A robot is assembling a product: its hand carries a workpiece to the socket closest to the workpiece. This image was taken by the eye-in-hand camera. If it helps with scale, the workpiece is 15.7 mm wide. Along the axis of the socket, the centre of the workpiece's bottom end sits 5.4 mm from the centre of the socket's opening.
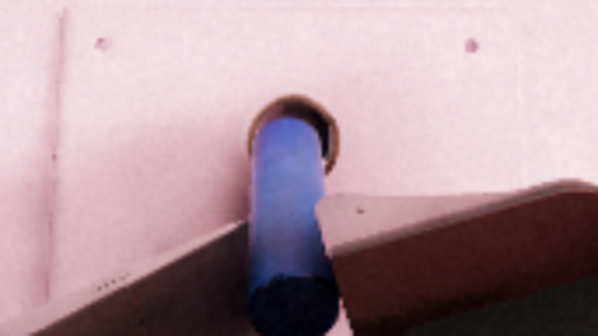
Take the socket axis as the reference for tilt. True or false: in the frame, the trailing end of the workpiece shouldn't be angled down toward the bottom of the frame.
True

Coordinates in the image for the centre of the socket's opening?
[293, 141]

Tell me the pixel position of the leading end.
[286, 145]

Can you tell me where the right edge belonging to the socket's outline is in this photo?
[332, 141]

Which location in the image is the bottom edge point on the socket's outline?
[293, 181]

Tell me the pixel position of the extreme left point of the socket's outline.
[254, 141]

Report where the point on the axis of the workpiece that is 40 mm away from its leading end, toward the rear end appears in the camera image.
[292, 271]

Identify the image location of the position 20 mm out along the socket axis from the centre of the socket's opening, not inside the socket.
[294, 149]

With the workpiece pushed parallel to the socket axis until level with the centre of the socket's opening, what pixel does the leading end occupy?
[286, 143]
